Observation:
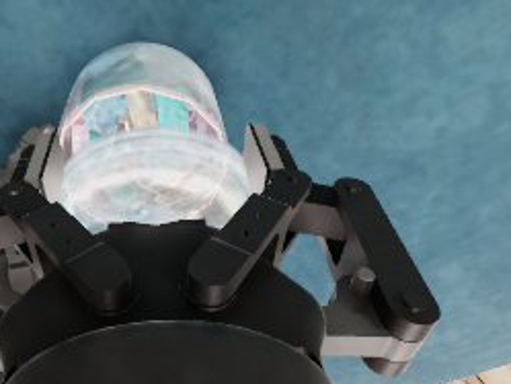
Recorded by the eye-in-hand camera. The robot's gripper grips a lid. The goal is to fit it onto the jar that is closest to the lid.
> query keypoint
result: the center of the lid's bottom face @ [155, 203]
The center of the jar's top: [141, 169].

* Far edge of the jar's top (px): [142, 232]
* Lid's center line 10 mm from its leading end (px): [156, 218]
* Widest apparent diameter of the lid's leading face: 202 px
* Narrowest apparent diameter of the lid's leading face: 131 px
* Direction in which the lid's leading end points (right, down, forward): [-0.05, -0.77, 0.63]
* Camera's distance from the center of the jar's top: 23.0 cm
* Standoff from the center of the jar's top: 2.39 cm
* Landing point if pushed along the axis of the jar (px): [154, 176]
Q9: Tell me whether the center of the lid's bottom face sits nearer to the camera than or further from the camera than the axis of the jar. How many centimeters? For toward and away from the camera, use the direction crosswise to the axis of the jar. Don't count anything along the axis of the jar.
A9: 0.47 cm further
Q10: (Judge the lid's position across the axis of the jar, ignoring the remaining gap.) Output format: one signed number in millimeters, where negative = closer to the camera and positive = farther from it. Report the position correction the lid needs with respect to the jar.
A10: -4.7
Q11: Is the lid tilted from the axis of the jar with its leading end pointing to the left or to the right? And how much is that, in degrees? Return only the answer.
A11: 2° left
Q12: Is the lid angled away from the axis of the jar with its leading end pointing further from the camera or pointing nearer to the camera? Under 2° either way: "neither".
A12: Nearer
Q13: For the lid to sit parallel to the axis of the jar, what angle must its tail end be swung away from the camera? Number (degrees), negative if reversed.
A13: -12
